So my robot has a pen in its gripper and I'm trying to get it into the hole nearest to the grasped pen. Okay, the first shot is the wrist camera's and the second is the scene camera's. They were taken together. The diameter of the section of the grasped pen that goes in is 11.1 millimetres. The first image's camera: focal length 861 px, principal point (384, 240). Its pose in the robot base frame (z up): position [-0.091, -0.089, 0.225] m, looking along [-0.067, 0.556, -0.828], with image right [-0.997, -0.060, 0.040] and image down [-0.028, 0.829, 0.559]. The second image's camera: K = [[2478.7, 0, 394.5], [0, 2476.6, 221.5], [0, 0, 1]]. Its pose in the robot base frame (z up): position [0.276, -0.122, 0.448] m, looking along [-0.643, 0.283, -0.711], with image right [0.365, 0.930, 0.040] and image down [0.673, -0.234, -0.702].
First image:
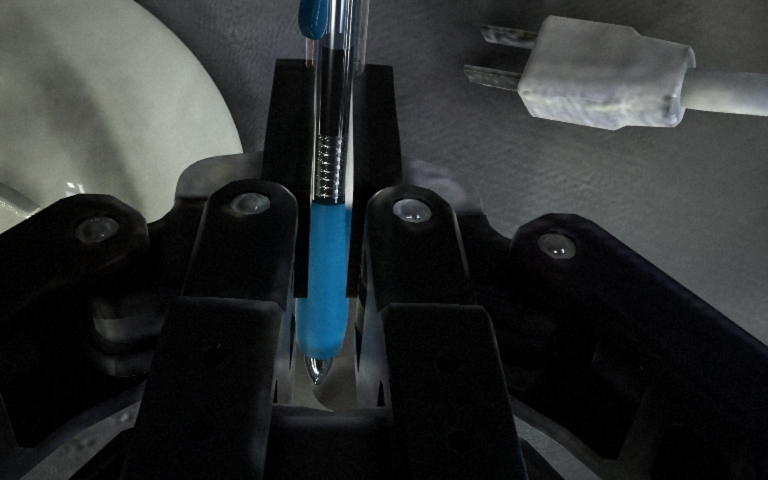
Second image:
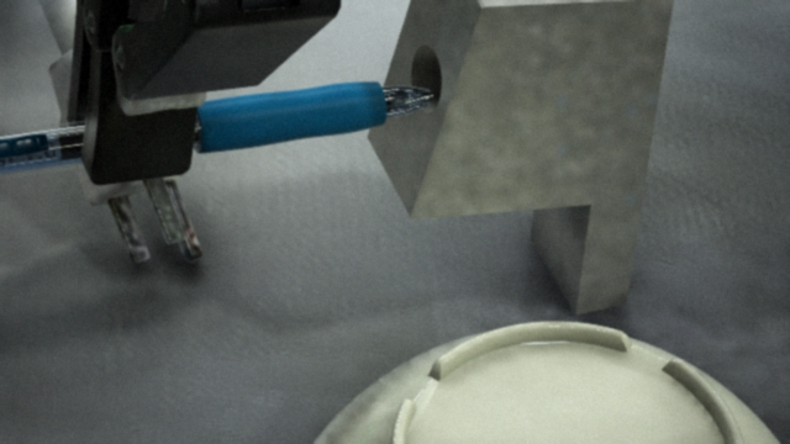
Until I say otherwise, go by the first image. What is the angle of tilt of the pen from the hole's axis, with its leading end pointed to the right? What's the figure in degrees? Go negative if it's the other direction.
-1
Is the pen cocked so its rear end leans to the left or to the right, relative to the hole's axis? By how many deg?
Right, 1 degree
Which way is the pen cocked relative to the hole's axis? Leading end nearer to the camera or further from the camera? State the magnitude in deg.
Nearer, 6 degrees
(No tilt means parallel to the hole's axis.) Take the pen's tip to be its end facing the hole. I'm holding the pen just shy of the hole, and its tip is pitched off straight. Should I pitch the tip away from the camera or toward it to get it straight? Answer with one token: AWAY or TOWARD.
AWAY
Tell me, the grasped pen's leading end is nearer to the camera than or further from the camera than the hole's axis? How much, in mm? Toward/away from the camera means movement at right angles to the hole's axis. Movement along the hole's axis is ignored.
Nearer, 0.3 mm
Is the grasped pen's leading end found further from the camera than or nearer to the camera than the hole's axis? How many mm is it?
Nearer, 0.3 mm
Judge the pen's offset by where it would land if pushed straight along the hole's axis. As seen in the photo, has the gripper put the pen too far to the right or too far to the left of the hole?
It has put it too far to the left.
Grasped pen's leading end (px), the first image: (317, 380)
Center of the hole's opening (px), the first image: (344, 384)
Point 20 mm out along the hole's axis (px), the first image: (347, 330)
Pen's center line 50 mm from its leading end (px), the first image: (326, 206)
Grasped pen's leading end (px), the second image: (430, 96)
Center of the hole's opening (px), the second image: (426, 79)
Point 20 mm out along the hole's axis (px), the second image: (344, 83)
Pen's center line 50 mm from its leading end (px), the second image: (214, 126)
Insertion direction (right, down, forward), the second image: [0.90, -0.08, 0.43]
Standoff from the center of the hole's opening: 1.5 mm
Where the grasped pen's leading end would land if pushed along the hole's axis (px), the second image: (436, 96)
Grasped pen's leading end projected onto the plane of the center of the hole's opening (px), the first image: (317, 384)
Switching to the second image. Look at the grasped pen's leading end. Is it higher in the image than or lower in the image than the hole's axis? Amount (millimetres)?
Lower, 3.9 mm
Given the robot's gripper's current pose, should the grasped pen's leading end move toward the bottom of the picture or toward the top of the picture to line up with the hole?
Up
